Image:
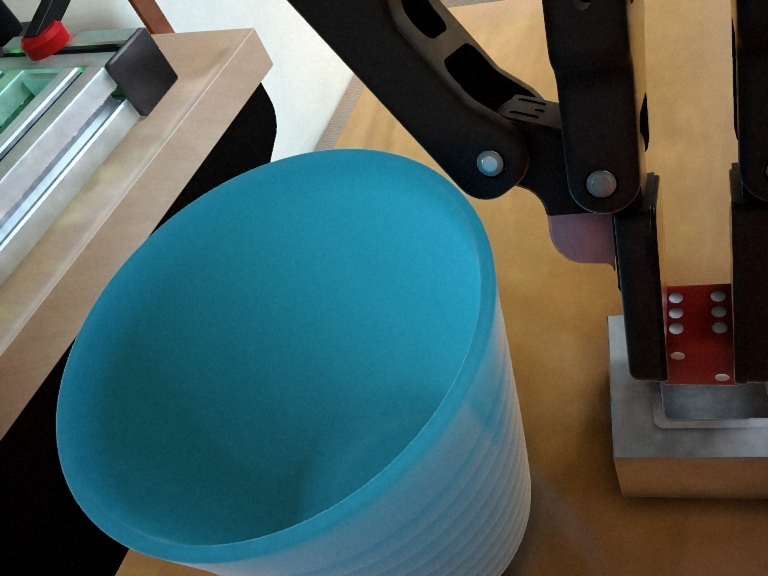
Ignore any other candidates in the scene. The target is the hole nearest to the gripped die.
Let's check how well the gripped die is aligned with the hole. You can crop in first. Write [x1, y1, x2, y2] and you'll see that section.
[568, 250, 768, 450]
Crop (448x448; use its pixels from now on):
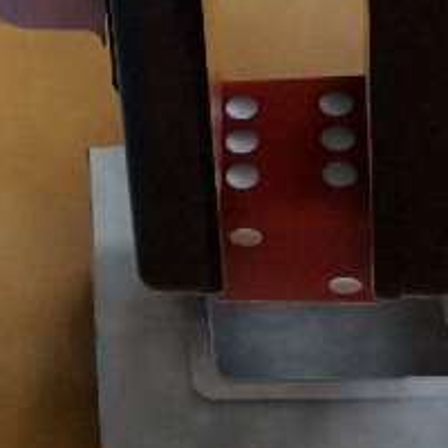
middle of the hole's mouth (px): (324, 276)
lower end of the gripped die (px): (297, 238)
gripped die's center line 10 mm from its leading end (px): (292, 176)
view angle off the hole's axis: 29.7°
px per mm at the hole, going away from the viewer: 9.2
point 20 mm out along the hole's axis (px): (326, 159)
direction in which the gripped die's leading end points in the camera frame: [0.36, 0.63, 0.69]
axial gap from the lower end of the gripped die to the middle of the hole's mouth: 3.5 mm
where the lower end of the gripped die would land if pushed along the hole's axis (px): (297, 257)
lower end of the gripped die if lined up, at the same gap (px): (324, 257)
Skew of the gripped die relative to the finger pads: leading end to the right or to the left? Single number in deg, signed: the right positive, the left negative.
0.5
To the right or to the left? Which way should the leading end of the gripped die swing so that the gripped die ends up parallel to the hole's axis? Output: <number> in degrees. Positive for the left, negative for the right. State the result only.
2.1
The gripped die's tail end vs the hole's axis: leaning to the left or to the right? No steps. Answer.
left
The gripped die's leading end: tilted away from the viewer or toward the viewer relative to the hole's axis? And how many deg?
3.1° toward
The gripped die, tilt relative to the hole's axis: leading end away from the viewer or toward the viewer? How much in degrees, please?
3.1° toward
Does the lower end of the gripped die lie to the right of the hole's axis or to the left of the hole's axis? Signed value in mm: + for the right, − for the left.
-2.3
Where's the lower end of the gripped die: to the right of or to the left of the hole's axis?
left
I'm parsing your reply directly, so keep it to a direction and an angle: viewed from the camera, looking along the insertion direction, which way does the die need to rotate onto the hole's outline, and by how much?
counterclockwise 4.8°
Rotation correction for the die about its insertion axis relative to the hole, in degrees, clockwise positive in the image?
-4.8
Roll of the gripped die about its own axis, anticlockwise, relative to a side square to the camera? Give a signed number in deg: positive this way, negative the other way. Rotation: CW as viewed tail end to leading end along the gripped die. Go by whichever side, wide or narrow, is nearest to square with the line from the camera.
-2.1
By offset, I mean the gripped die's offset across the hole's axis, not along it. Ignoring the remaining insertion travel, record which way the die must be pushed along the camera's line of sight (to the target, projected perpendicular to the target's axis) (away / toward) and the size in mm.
Toward, 2.0 mm
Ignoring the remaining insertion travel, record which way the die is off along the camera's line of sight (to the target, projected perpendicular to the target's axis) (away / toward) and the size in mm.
Away, 2.0 mm
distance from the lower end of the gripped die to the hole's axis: 3.0 mm
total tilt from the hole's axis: 3.7°
